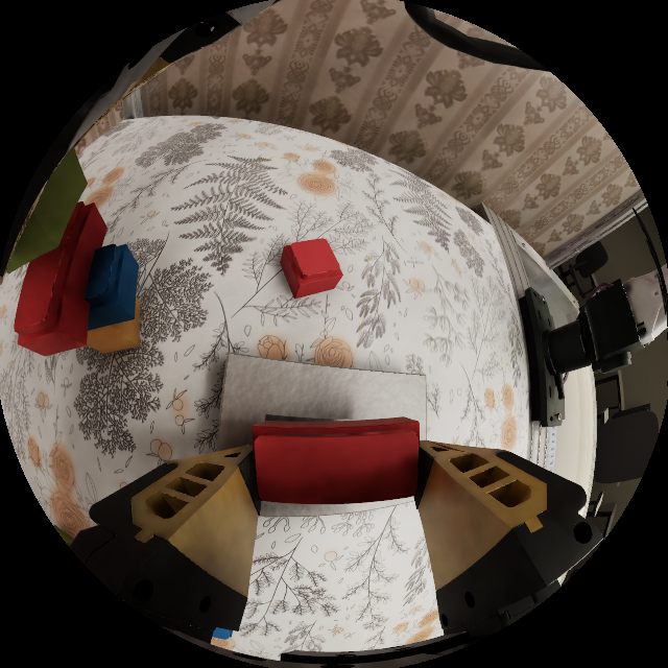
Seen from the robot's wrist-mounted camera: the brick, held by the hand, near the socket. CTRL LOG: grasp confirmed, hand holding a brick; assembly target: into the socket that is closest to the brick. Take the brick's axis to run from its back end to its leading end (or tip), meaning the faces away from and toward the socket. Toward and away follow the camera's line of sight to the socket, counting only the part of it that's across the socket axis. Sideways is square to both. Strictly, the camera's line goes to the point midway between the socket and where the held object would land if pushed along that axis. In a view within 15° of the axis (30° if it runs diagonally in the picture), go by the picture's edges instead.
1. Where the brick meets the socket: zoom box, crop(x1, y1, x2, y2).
crop(200, 350, 470, 620)
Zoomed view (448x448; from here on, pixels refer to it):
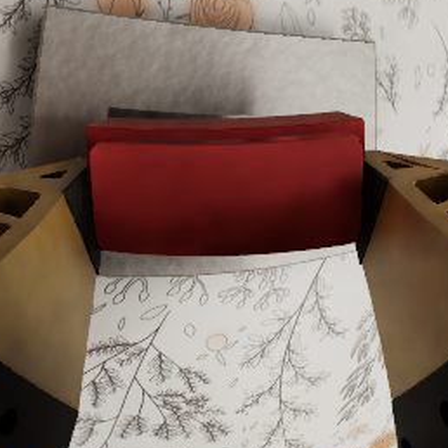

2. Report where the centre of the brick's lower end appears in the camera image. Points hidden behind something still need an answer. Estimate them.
x=226, y=174

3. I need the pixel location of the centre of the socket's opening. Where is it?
x=212, y=166

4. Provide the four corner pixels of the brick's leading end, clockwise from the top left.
x=108, y=117, x=340, y=110, x=341, y=216, x=114, y=223

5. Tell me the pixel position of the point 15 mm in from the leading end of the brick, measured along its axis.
x=226, y=190

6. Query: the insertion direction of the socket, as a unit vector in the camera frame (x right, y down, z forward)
[-0.32, 0.31, 0.90]

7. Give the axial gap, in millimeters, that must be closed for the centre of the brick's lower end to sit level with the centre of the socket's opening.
16.1 mm

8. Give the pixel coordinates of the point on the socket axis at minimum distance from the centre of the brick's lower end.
x=229, y=174

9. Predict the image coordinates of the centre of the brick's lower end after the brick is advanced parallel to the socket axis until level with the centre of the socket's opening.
x=209, y=165

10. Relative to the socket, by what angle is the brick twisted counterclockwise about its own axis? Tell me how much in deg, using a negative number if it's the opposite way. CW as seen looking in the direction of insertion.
5

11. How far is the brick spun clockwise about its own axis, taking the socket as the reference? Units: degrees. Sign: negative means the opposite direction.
-5

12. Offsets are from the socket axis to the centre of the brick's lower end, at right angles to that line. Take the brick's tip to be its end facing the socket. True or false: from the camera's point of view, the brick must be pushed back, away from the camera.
True

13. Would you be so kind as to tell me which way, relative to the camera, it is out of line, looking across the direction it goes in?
Toward the camera

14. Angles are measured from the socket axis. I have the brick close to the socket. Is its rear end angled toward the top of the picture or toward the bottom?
Bottom

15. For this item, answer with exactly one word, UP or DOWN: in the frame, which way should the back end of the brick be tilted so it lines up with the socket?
UP

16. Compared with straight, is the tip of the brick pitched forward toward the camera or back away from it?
The tip is pitched back away from the camera.
